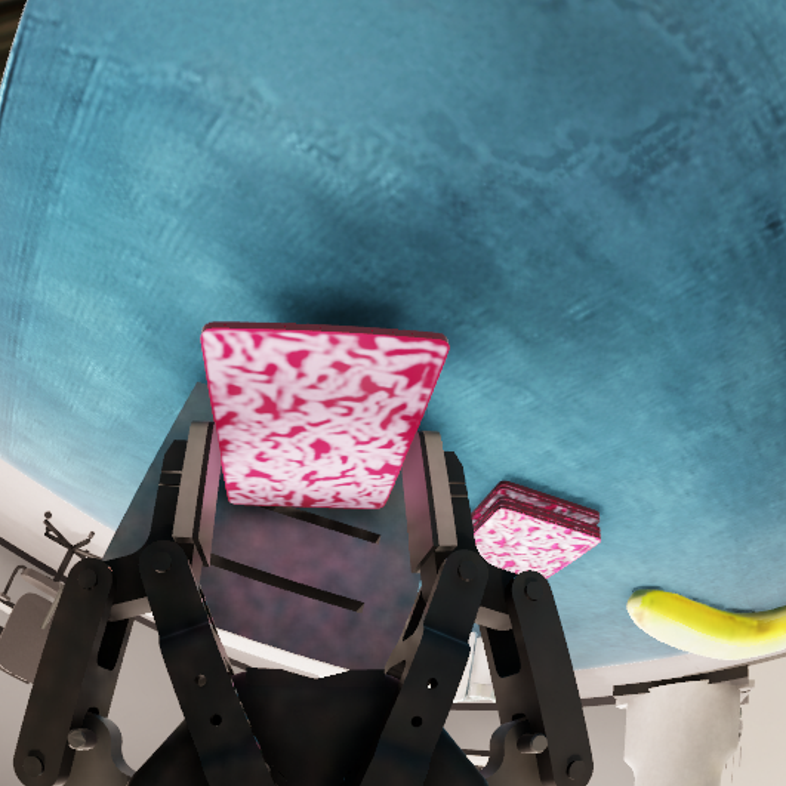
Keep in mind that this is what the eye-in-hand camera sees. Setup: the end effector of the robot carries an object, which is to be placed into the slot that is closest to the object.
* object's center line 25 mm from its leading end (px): (310, 471)

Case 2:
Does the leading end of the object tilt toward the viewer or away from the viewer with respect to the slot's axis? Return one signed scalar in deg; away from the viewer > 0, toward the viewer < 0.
2

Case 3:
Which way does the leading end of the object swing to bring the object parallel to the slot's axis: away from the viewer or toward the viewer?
toward
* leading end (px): (306, 504)

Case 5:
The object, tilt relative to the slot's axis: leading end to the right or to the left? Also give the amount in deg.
4° right
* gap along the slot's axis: 4.6 mm
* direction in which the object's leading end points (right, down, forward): [-0.03, 0.54, 0.84]
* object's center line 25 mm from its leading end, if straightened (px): (316, 470)
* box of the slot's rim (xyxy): [228, 487, 380, 544]
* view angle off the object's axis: 27°
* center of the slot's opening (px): (305, 516)

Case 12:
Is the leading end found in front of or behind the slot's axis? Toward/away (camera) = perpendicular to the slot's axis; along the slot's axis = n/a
behind

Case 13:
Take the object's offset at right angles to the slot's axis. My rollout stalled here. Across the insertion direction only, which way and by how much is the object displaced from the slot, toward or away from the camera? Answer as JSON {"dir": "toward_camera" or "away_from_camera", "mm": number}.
{"dir": "away_from_camera", "mm": 2.7}
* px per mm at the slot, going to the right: 2.6

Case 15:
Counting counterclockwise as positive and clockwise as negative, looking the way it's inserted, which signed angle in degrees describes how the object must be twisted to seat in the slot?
-16°
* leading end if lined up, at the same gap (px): (306, 511)
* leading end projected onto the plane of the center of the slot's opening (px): (305, 509)
